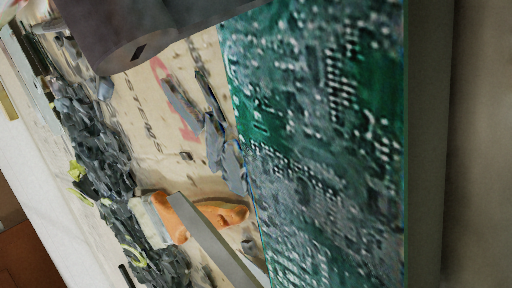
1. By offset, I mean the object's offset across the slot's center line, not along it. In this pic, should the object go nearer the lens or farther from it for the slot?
Nearer
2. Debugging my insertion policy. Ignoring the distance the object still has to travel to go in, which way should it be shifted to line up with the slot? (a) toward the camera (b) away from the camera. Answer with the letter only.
a
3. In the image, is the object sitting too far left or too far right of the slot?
Left
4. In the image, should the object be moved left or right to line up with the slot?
Right
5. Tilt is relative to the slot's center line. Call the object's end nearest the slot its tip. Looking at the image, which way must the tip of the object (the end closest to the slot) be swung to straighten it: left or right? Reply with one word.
right
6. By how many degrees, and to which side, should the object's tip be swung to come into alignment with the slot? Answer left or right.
9 degrees, right
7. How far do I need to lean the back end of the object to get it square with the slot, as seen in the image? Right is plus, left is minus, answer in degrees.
-9°
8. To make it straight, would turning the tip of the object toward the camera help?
No
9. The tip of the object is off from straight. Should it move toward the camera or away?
away
